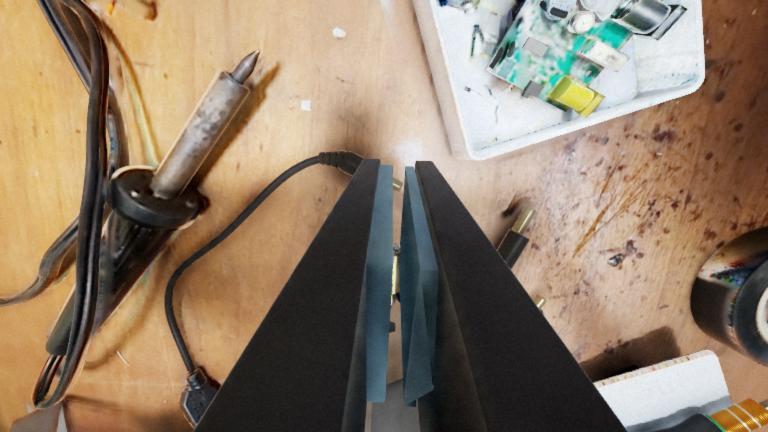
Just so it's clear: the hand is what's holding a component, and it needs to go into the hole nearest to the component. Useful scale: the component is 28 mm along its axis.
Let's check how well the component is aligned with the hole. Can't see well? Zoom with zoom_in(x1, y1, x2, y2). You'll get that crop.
zoom_in(300, 210, 460, 370)
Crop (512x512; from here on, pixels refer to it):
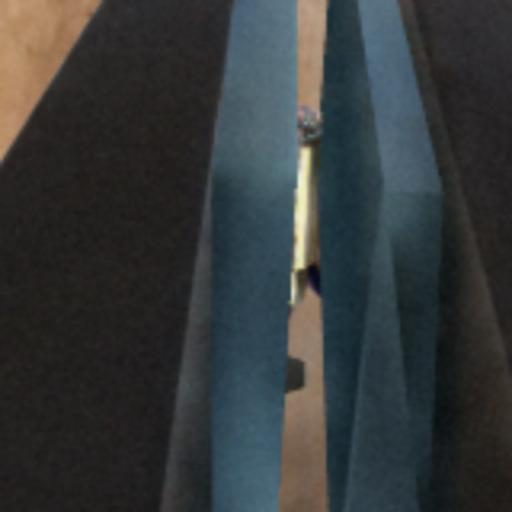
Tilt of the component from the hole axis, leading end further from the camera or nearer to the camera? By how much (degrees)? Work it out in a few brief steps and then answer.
If it were straight, the component would be seen about 58° from end-on
It's seen about 32° from end-on
Its tail end leans 58 - 32 = 26° nearer to the camera, so its leading end points further from the camera
Answer: Further, 26°
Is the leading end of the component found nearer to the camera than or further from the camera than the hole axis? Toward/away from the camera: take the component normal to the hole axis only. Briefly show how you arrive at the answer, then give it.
Leading end at (291,309), hole at (271,372)
Gap along the axis ≈ 3.3 mm
Pushed straight in, it lands at (289,337)
Its miss has a component of 35.5 px further from the camera
Scale that way ≈ 6.01 px/mm
Offset = 35.5 / 6.01 = 5.9 mm
Answer: Further
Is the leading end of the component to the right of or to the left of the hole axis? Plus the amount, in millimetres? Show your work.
Leading end at (291,309), hole at (271,372)
Gap along the axis ≈ 3.3 mm
Pushed straight in, it lands at (289,337)
Its miss has a component of 16.1 px to the right
Scale that way ≈ 9.79 px/mm
Offset = 16.1 / 9.79 = 1.6 mm
Answer: Right, 1.6 mm
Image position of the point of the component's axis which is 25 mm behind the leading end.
(300,146)
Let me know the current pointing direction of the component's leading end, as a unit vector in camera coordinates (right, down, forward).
[-0.01, 0.78, 0.63]
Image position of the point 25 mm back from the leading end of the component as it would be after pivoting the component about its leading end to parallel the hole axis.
(304,81)
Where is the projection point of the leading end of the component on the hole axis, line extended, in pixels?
(273,342)
